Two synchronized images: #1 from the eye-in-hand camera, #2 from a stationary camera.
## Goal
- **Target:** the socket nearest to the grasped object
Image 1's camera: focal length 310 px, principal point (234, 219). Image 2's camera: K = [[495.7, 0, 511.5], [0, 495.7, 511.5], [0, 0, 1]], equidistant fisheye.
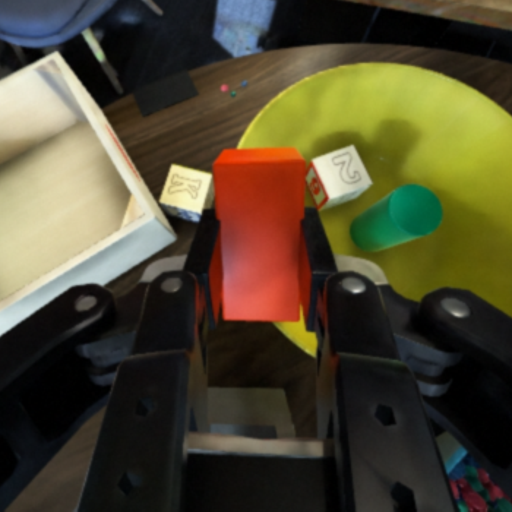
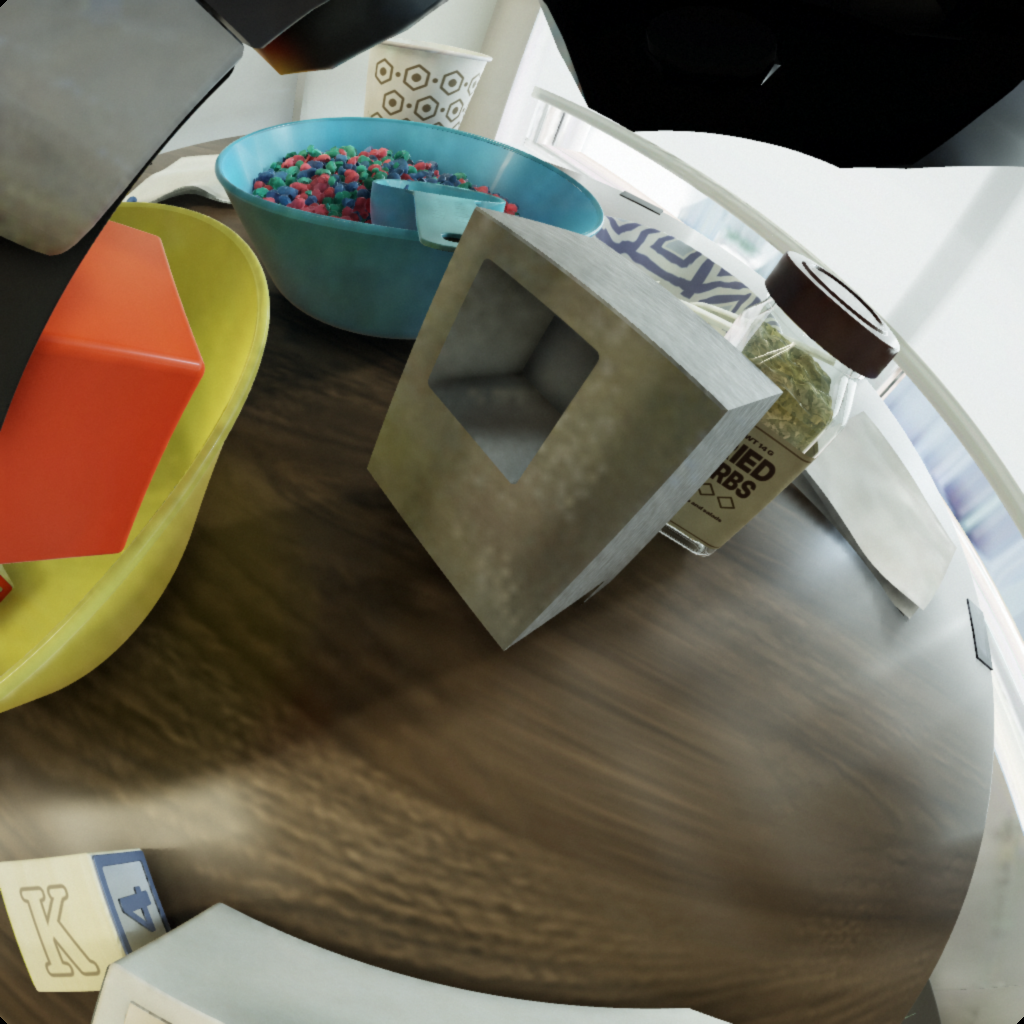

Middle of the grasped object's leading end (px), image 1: (260, 299)
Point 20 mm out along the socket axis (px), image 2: (412, 380)

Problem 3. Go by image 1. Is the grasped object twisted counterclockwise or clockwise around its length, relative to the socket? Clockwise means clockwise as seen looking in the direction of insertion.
Clockwise

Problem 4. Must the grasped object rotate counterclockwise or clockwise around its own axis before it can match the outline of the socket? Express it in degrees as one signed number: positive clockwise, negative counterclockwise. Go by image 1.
-4

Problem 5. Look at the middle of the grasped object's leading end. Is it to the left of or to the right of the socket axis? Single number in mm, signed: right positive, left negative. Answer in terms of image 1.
7.6

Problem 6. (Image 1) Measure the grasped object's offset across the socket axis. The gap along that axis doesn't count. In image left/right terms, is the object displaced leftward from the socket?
No

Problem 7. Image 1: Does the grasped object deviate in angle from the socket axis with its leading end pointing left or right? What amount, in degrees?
1° right

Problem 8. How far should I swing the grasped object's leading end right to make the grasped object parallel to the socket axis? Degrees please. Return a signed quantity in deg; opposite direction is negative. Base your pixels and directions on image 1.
-1

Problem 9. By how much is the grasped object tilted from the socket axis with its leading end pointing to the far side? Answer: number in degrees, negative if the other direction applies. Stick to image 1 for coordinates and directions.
23
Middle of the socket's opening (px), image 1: (242, 447)
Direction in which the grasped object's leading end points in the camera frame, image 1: [0.04, 0.93, 0.35]
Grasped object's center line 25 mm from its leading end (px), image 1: (260, 244)
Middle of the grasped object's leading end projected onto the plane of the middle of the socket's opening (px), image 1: (260, 448)
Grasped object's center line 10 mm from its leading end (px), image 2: (61, 380)
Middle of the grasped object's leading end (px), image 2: (132, 389)
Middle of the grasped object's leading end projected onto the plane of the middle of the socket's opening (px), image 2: (475, 345)
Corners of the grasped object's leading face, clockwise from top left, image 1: (229, 279), (292, 280), (300, 323), (222, 321)
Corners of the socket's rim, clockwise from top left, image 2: (485, 256), (602, 354), (514, 486), (425, 385)
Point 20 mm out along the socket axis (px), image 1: (242, 397)
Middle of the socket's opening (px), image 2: (499, 370)

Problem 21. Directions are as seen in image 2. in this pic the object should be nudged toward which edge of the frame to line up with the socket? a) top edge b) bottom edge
b

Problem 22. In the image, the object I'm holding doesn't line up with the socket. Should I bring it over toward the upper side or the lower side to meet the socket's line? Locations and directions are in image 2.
lower
